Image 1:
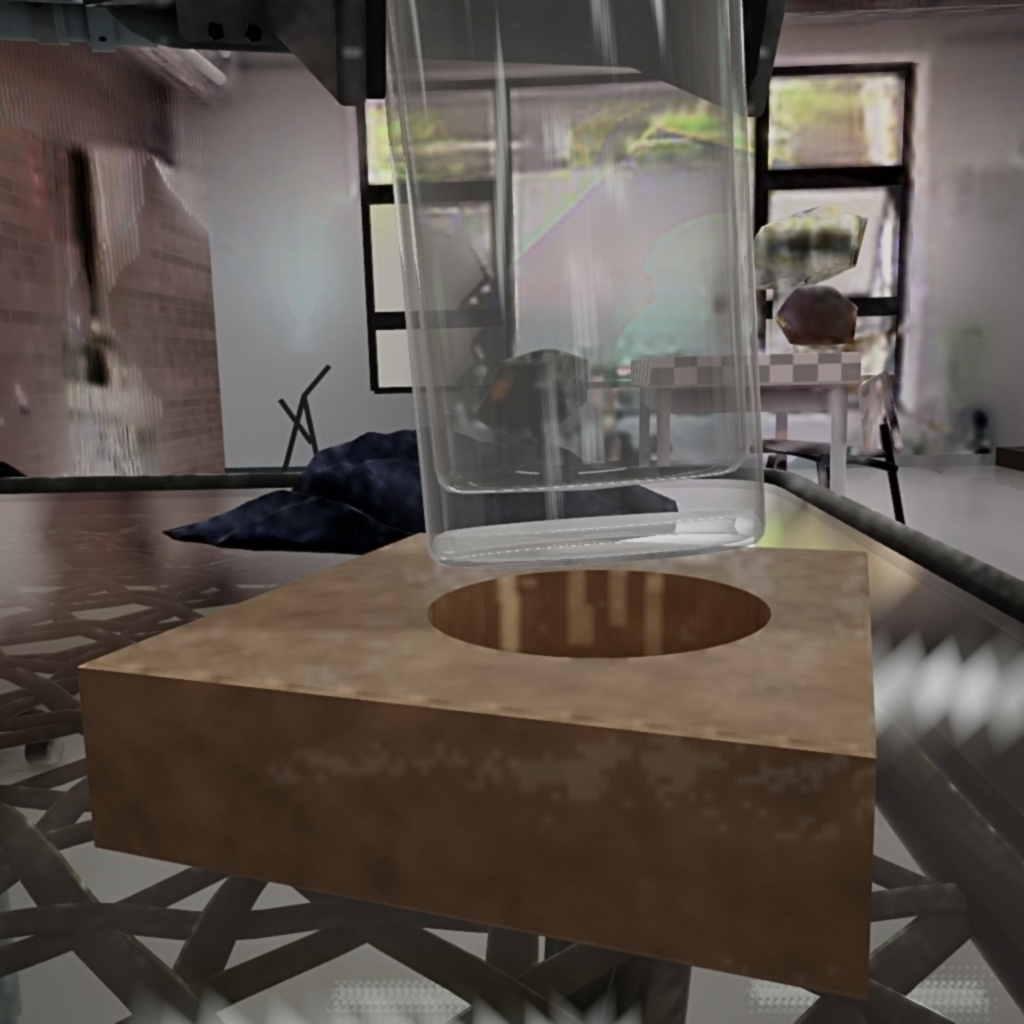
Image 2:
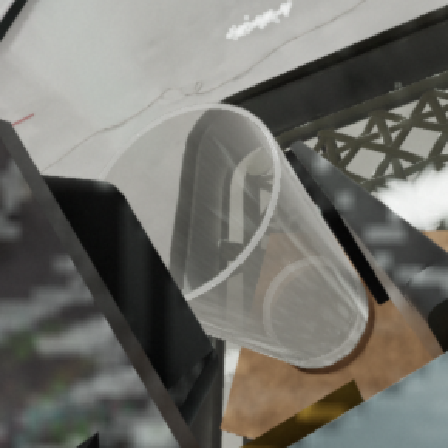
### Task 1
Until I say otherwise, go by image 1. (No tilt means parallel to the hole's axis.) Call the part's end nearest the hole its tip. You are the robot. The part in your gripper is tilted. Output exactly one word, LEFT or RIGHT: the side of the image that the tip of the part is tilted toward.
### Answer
RIGHT

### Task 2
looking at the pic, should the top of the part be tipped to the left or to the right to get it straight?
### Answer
right

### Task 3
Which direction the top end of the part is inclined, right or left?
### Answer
It is inclined to the left.

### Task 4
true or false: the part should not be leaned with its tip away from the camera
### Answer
false

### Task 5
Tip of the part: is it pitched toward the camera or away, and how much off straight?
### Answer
Toward, 7°

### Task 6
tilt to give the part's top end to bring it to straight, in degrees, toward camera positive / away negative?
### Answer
+7°
